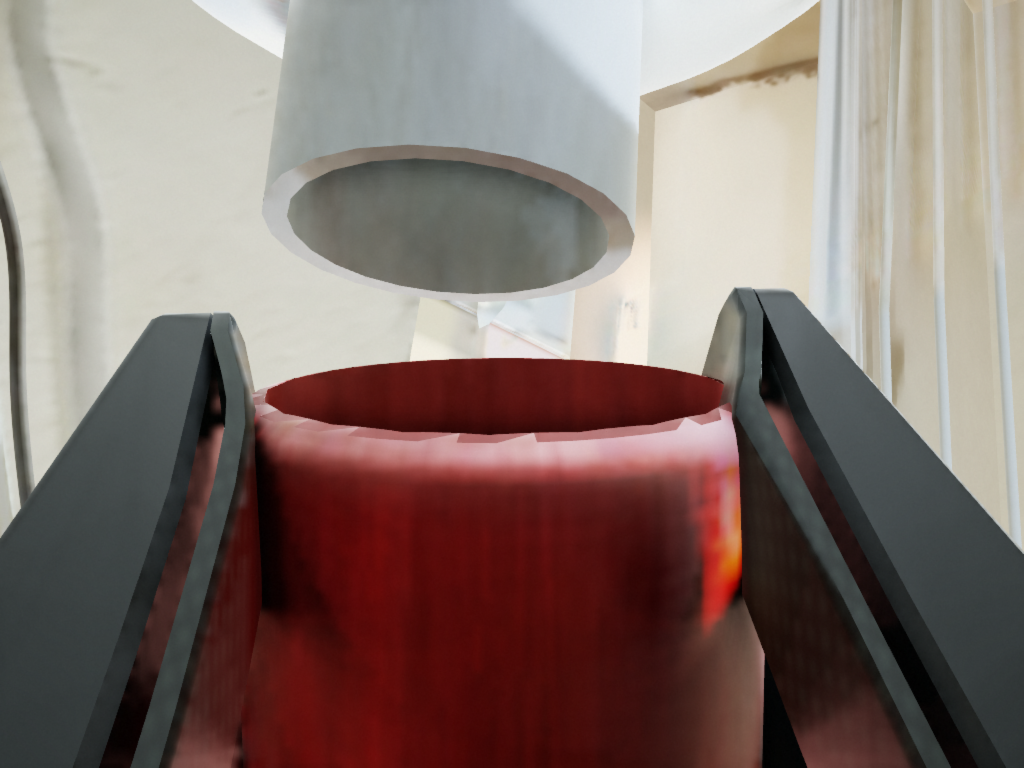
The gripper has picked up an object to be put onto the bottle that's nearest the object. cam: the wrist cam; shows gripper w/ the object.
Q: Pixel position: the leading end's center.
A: (499,387)
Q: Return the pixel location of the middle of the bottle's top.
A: (448,235)
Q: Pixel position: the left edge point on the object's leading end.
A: (234,390)
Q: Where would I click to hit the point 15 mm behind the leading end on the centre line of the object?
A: (501,655)
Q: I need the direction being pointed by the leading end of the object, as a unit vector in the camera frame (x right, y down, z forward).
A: [-0.01, -0.99, -0.16]
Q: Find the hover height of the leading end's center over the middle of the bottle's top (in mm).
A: 11.2
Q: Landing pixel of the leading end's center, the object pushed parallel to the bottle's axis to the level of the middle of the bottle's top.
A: (512,194)
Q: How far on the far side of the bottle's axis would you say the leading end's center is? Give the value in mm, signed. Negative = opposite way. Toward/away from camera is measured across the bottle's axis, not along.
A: -6.3
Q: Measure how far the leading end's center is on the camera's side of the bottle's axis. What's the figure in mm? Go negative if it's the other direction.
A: 6.3
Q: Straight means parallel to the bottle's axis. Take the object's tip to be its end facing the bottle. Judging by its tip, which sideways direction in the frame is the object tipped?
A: Left
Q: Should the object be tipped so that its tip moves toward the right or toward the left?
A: Its tip should move toward the right.
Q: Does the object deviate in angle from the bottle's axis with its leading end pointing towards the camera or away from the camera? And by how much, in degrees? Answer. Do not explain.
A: 26° towards
